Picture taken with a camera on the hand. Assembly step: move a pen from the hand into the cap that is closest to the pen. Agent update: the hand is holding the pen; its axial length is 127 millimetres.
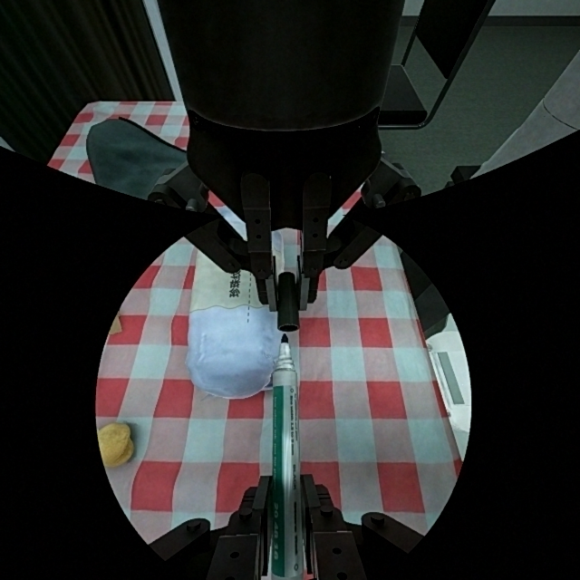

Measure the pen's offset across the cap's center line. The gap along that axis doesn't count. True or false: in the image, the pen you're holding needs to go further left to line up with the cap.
False

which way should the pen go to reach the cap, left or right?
right

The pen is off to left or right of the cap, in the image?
Left
